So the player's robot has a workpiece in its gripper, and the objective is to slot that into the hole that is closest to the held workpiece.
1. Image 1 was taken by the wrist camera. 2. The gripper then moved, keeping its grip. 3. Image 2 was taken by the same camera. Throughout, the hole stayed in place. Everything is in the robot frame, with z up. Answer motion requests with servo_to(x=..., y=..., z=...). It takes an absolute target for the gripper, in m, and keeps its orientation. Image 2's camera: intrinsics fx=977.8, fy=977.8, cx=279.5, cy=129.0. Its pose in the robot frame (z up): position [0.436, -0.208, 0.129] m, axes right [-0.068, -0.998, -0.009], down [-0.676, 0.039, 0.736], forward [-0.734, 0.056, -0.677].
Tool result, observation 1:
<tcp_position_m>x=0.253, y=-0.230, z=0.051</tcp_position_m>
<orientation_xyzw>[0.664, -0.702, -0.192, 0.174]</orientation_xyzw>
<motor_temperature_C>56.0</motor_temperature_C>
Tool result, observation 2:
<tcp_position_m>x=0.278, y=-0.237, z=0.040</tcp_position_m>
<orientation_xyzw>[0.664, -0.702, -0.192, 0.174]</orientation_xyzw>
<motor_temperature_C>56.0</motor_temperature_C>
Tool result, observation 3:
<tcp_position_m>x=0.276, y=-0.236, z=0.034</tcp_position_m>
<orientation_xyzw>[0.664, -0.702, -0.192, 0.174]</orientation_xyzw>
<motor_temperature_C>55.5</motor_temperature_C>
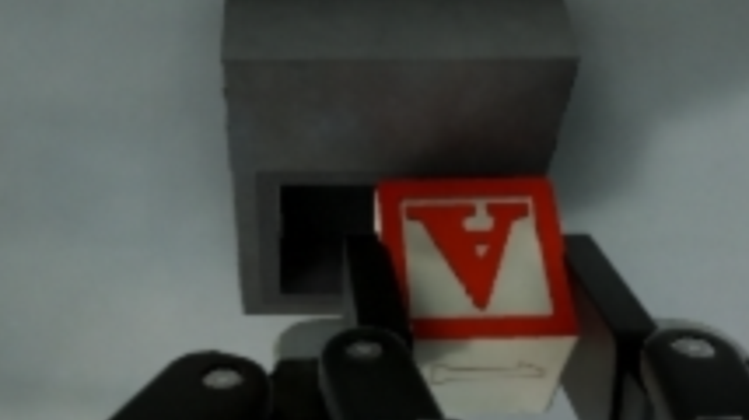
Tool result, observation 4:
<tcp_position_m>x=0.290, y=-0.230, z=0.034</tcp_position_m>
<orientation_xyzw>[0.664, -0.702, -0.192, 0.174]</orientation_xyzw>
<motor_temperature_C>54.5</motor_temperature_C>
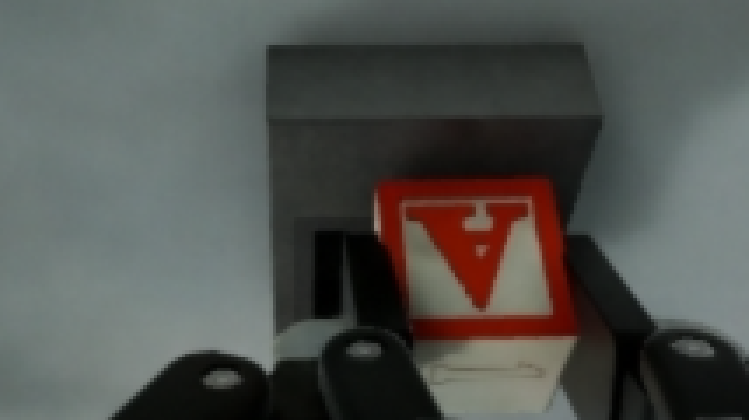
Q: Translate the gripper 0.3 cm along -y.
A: servo_to(x=0.290, y=-0.233, z=0.034)
